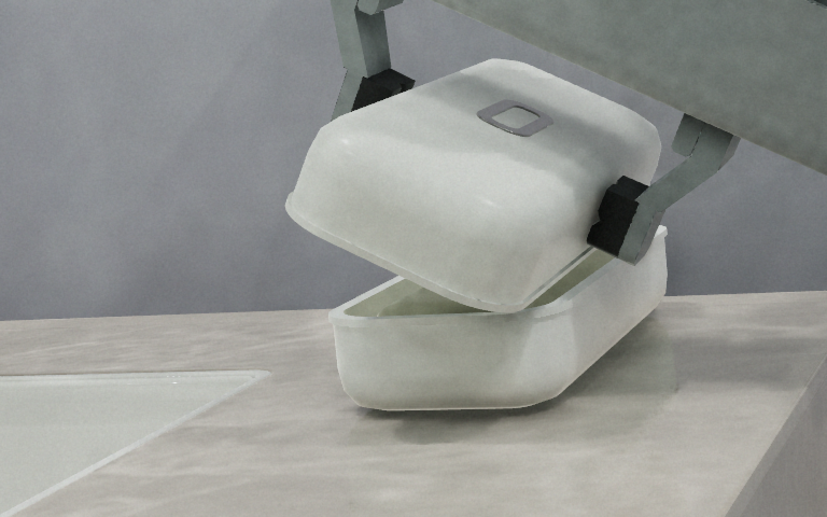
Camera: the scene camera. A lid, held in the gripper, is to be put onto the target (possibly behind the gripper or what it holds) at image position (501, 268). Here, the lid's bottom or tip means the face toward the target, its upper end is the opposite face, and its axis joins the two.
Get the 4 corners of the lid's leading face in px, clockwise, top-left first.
[263, 210], [465, 118], [653, 203], [503, 325]
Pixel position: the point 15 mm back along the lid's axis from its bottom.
[500, 157]
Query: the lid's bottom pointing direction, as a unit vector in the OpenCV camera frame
[-0.33, 0.88, 0.33]
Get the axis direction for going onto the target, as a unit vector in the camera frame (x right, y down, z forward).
[0.10, 0.99, 0.14]
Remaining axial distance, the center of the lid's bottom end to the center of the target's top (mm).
20.3 mm
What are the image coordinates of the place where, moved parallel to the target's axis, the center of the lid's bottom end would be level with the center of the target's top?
[488, 278]
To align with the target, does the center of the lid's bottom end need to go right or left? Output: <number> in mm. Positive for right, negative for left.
3.9
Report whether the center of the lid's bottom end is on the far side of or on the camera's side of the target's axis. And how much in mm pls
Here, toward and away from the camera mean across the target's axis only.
17.0 mm to the camera's side
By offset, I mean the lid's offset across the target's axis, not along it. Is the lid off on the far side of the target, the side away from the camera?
No
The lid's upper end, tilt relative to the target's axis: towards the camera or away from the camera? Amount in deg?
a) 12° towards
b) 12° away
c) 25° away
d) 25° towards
a
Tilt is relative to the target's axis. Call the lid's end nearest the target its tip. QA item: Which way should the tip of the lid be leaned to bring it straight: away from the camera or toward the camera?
The tip should be leaned 12° toward the camera.
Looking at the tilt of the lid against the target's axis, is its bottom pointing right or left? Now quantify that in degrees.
25° left
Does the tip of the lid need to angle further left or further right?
Further right
